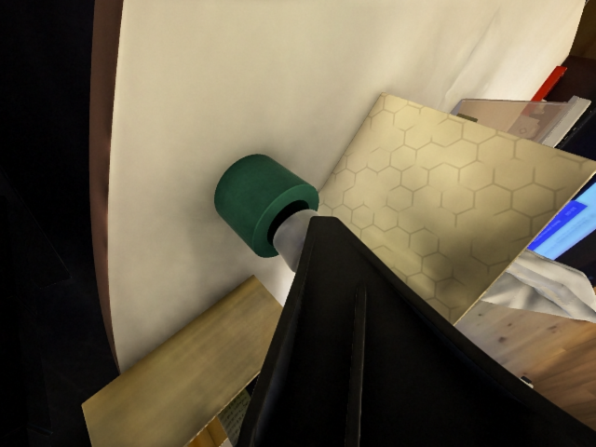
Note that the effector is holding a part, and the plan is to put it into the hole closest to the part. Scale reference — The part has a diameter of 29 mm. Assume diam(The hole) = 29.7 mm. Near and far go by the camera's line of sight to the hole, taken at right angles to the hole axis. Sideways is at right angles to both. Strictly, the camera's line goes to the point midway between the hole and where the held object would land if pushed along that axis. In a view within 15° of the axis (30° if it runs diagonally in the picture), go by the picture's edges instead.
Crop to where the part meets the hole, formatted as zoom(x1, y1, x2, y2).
zoom(250, 170, 350, 270)
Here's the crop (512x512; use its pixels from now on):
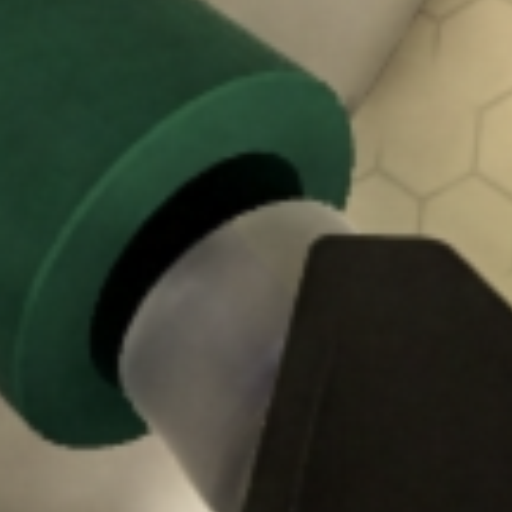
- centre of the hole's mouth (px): [202, 275]
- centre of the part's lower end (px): [238, 309]
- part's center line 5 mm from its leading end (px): [265, 341]
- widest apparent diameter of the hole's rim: 287 px
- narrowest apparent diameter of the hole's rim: 141 px
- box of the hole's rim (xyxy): [89, 151, 303, 389]
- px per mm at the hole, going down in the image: 9.6
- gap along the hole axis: 4.9 mm
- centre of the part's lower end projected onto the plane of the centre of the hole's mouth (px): [207, 283]
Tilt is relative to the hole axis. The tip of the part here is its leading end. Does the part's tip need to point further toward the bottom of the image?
Yes
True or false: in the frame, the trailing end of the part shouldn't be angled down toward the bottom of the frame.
True
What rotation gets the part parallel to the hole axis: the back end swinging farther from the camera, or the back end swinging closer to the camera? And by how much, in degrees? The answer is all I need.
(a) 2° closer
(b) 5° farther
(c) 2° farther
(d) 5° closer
b
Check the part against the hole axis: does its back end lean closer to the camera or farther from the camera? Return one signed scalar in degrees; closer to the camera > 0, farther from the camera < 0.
5
